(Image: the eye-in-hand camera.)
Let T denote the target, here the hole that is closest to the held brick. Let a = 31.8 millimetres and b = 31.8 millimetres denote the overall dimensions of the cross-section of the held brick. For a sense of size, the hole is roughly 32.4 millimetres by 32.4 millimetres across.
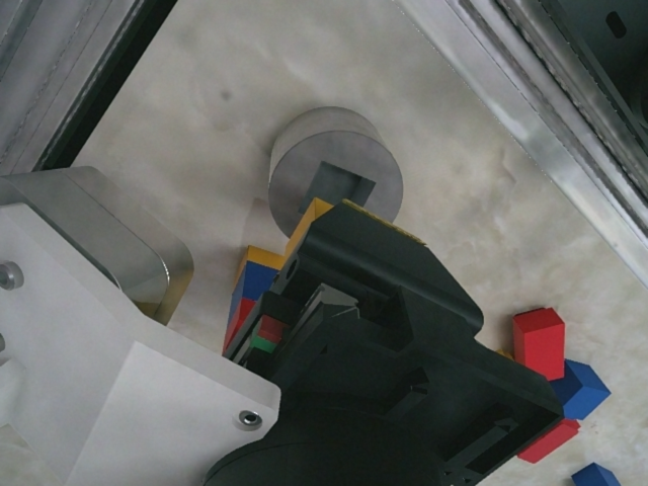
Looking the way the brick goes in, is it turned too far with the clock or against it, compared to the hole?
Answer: With it
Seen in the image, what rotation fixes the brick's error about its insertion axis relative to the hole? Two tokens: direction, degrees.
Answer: anticlockwise 4
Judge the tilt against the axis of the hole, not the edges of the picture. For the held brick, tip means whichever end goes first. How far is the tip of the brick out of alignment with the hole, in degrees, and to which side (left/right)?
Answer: 3 degrees, right
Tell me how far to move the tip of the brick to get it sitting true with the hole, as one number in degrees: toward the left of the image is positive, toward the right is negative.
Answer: 3°
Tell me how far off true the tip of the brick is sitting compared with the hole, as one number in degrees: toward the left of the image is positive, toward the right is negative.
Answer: -3°
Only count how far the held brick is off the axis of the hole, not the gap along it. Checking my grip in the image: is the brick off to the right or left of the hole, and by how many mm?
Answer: Left, 8.3 mm
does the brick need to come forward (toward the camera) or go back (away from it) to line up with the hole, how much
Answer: forward, 7.2 mm
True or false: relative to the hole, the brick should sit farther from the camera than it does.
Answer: False
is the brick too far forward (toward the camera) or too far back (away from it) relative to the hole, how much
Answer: too far back, 7.2 mm
